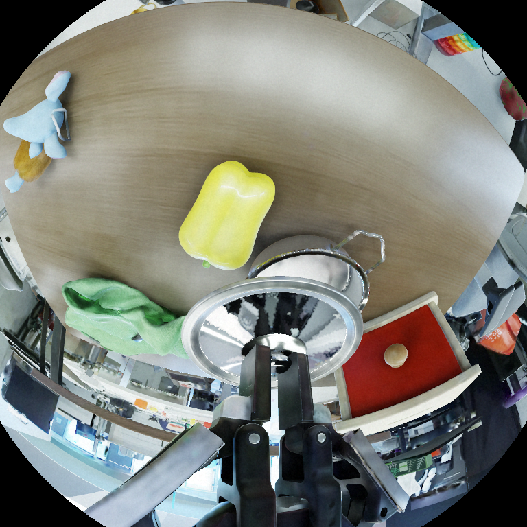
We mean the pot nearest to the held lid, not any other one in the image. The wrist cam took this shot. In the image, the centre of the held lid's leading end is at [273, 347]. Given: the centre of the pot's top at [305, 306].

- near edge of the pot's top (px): [304, 249]
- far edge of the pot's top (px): [305, 341]
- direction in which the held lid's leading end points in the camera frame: [-0.02, -0.53, 0.85]
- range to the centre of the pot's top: 15.9 cm
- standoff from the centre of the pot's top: 44.1 mm
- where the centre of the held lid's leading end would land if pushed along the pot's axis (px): [273, 291]
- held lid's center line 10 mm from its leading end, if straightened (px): [273, 363]
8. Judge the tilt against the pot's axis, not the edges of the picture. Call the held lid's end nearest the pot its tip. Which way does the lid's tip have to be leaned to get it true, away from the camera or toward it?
Toward
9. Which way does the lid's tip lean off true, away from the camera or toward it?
Away
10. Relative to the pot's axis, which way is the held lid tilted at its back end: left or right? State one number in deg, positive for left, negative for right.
-3
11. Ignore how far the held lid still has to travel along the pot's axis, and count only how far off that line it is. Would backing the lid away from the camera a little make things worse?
No
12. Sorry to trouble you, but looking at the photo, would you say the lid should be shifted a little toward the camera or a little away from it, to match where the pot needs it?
away
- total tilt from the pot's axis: 6 degrees
